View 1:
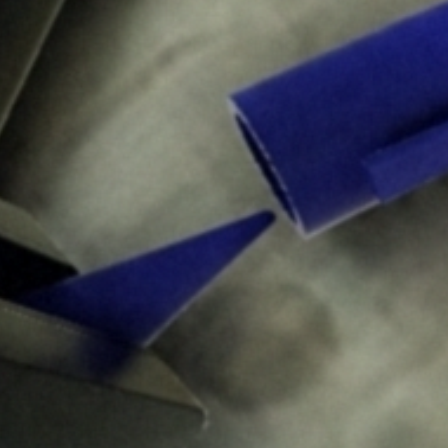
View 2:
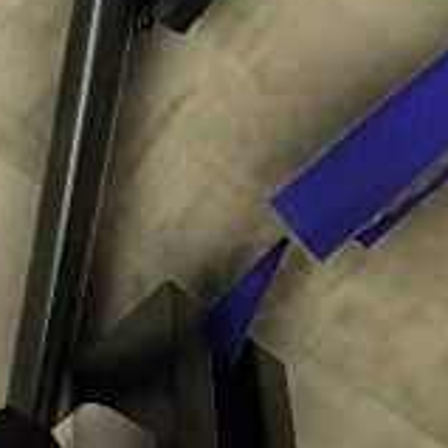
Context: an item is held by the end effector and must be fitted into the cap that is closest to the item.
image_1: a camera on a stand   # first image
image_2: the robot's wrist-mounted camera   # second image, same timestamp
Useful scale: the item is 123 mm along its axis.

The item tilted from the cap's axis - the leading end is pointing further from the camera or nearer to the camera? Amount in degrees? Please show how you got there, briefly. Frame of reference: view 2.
If it were straight, the item would be seen about 90° from end-on
It's seen about 89° from end-on
Its rear end leans 90 - 89 = 1° nearer to the camera, so its leading end points further from the camera
Final answer: further, 1°
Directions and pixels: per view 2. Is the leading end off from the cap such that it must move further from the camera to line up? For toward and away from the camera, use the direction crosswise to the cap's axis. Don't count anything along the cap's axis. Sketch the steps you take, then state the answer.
View 2: leading end at [287, 237], cap at [293, 232]
View 1: leading end at [273, 214], cap at [266, 170]
Let g be the gap along the axis, d the offset away from view 2's camera, and s the offset downward in view 2
s ≈ -0.1 mm
In view 2 it looks 1.1 mm out along the axis: 1.0 g = 1.1
In view 1 it looks 3.2 mm across the axis (down is positive): 0.9 d + 0.44 s = 3.2
Solving: g = 1.1 mm, d = 3.6 mm
Final answer: no
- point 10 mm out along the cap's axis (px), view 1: [148, 225]
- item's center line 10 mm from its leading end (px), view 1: [167, 278]
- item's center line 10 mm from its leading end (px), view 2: [246, 294]
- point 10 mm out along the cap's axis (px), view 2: [240, 279]
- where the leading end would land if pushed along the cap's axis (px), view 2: [293, 232]
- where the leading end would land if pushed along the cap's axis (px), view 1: [285, 208]
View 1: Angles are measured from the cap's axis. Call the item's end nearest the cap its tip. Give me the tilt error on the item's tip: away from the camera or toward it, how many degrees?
Away from the camera, 12°
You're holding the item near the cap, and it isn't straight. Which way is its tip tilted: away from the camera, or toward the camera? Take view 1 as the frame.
away
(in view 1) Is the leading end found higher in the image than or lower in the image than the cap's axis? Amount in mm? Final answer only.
lower, 3.2 mm
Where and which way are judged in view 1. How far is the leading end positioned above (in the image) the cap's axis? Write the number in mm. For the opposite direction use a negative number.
-3.2
